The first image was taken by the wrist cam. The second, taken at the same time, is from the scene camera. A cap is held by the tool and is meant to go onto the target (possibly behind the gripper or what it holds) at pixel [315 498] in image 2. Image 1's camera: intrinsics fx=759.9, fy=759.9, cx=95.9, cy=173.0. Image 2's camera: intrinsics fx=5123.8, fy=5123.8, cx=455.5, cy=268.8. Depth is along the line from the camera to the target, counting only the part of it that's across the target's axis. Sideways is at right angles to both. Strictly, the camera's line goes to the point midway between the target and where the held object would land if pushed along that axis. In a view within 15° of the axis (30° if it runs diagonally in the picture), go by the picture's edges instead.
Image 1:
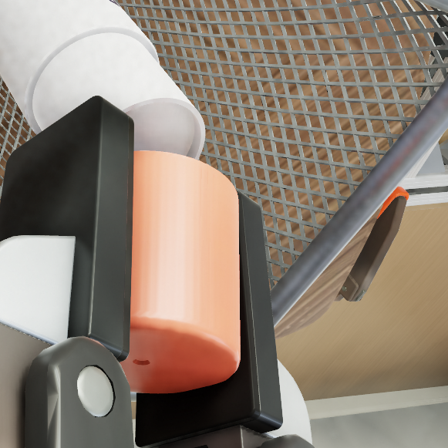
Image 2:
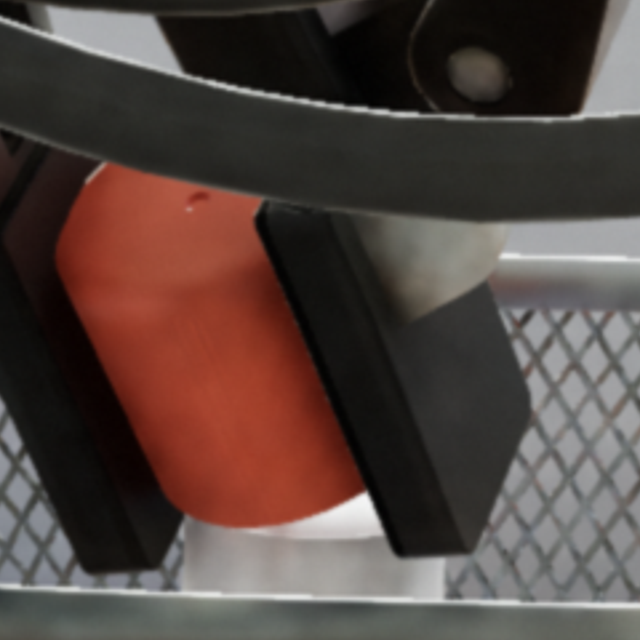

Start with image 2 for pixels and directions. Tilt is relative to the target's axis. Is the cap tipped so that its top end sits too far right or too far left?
left
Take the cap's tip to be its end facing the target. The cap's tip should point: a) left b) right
a
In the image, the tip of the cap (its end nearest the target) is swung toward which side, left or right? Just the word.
right
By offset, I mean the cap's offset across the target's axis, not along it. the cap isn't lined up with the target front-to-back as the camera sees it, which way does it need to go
back, away from the camera
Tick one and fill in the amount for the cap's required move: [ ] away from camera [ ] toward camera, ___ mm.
Away from camera, 2.4 mm
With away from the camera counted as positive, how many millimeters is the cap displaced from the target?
-2.4 mm
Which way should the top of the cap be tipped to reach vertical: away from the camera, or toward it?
away
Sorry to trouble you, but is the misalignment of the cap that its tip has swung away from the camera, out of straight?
Yes
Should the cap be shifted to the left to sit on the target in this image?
No
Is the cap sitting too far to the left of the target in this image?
Yes
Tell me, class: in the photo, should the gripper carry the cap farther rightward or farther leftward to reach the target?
It should carry it farther rightward.
